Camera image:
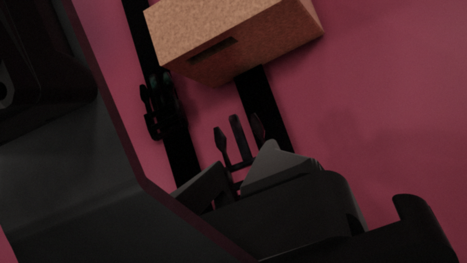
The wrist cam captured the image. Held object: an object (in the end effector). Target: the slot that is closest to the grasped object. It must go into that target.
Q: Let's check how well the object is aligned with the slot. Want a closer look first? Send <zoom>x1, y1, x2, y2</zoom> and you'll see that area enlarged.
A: <zoom>140, 20, 330, 210</zoom>
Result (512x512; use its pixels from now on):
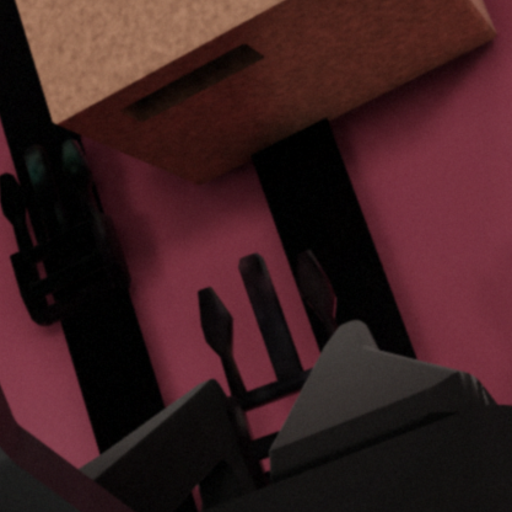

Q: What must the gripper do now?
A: Twist the object 16.9 degrees anticlockwise, as seen from its back end. Then guide it straight in.

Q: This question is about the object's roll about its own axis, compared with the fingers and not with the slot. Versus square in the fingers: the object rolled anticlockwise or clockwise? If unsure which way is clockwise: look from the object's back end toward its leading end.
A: clockwise
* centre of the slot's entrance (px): (191,84)
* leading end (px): (249,257)
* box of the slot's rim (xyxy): [118, 42, 265, 122]
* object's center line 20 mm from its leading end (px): (290,375)
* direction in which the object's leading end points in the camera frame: [-0.32, -0.91, 0.26]
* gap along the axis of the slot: 3.10 cm
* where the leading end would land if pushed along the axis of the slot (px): (190,85)
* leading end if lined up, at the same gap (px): (250,256)
